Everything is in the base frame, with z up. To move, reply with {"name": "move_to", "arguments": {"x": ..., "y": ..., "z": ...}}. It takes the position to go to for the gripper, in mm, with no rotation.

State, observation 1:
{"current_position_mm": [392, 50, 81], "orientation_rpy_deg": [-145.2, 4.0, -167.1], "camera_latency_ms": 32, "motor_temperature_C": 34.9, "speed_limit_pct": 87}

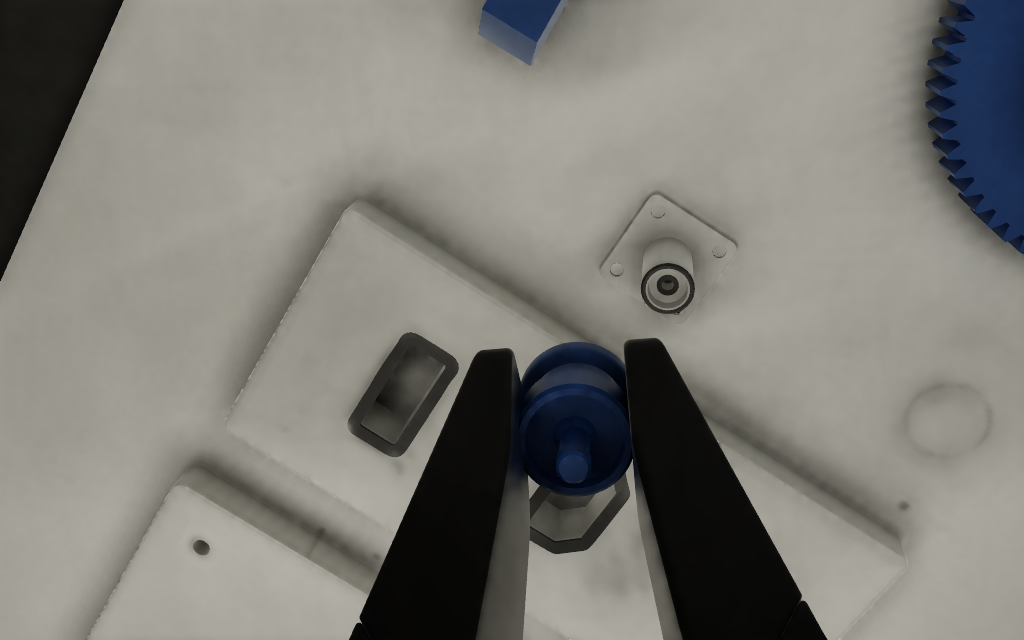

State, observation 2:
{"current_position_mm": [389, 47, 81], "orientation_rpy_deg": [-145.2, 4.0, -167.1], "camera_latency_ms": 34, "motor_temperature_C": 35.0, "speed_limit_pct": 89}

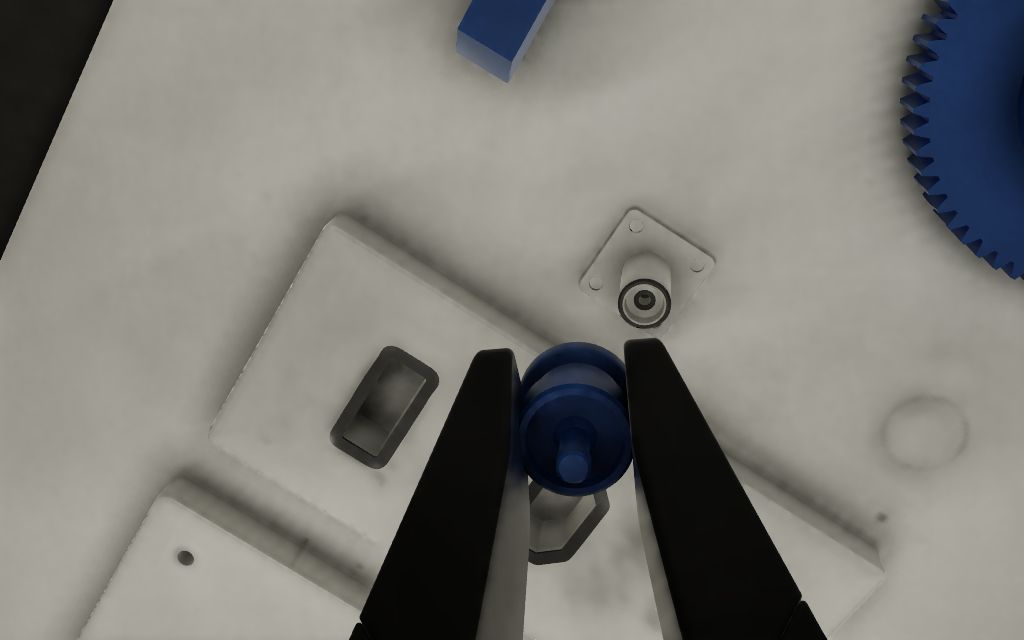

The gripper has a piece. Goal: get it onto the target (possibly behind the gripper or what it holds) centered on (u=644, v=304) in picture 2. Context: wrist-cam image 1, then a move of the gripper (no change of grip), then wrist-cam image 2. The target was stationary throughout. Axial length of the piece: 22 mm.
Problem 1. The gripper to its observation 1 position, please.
{"name": "move_to", "arguments": {"x": 392, "y": 50, "z": 81}}
